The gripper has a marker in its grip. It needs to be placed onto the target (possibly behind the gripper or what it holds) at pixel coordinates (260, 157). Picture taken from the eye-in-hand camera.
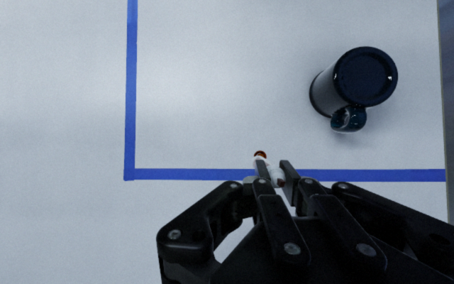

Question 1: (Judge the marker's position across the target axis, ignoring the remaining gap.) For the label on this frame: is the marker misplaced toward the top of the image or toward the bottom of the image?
Bottom

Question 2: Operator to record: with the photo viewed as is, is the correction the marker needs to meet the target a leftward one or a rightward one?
Rightward

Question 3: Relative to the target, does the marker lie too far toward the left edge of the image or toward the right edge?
It lies too far toward the left edge.

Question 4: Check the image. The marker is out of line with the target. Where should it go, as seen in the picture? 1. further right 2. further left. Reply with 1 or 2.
1

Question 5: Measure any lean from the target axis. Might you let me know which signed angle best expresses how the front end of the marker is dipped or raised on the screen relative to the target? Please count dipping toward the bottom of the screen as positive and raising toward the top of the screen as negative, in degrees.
-4°

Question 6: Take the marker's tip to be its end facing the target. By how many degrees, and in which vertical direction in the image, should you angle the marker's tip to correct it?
4° down

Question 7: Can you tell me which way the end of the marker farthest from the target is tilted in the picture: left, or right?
Right

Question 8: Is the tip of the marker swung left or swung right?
It's swung left.
